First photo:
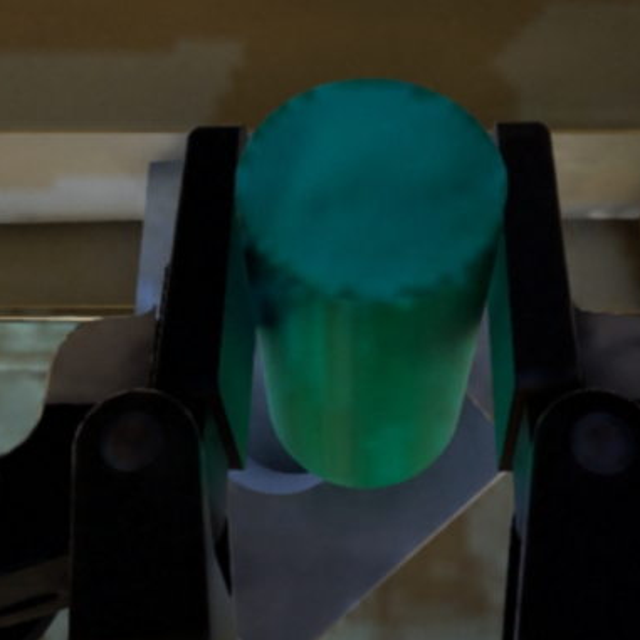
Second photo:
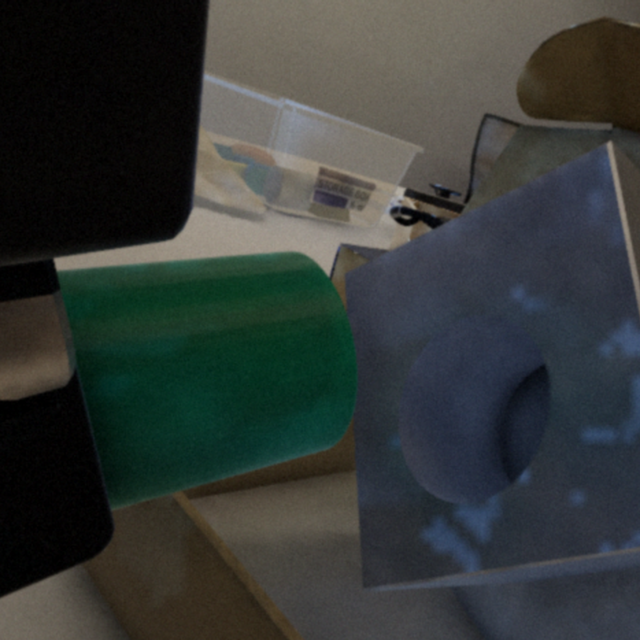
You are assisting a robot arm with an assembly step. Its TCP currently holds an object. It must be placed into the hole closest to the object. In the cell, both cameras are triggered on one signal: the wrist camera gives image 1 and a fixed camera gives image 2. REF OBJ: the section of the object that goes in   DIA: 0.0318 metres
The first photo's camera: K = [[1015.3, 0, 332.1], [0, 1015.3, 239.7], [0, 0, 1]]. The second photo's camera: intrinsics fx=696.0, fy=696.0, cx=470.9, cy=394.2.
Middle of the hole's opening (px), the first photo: (277, 403)
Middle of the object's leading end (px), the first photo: (363, 393)
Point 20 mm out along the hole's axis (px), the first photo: (264, 408)
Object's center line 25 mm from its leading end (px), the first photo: (366, 322)
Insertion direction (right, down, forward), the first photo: [0.06, 0.12, 0.99]
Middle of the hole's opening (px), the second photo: (468, 407)
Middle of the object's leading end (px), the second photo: (306, 352)
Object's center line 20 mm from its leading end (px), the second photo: (180, 374)
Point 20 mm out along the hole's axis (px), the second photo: (388, 385)
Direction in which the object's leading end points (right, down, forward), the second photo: [0.75, -0.20, 0.63]
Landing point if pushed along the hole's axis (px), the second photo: (402, 380)
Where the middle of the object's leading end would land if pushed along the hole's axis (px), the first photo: (366, 390)

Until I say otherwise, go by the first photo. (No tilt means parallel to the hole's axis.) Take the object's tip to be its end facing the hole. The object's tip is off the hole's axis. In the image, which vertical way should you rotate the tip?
Up

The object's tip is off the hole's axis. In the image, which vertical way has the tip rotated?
Down

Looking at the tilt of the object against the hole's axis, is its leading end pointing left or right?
Left

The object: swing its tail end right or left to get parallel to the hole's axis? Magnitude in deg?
Left, 2.4°

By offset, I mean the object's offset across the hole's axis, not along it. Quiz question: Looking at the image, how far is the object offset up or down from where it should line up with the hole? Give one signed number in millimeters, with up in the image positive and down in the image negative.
+2.6 mm

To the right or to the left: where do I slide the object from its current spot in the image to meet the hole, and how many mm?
To the left, 16.6 mm
